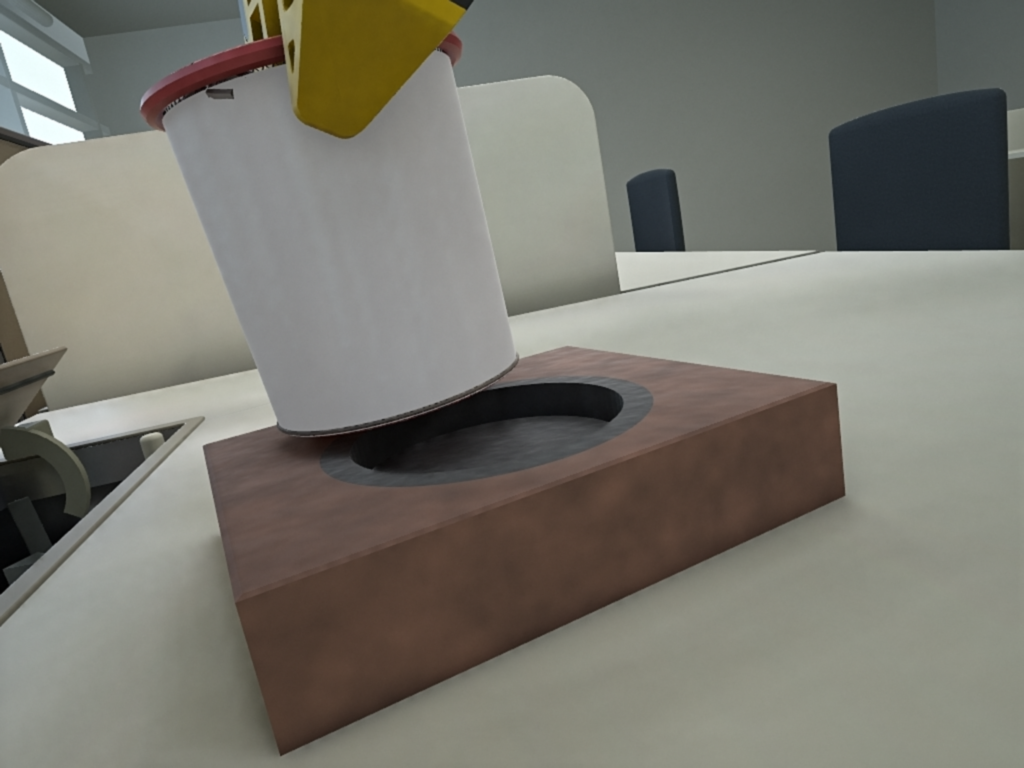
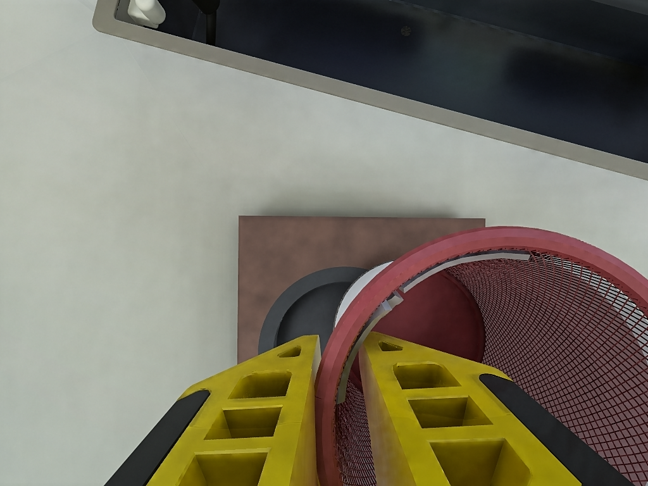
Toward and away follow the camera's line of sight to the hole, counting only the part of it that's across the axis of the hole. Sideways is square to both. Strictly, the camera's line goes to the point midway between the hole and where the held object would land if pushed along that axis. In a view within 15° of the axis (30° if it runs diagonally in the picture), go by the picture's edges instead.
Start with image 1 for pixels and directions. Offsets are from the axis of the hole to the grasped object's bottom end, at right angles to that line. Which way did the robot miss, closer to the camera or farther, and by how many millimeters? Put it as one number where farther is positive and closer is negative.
+26.9 mm
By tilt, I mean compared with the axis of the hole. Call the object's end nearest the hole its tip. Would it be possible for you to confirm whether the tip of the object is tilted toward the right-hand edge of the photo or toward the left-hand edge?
It is tilted toward the right-hand edge.
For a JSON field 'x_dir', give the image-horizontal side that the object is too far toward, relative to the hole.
left
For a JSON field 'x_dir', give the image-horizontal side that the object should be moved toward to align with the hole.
right
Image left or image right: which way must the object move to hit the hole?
Image right
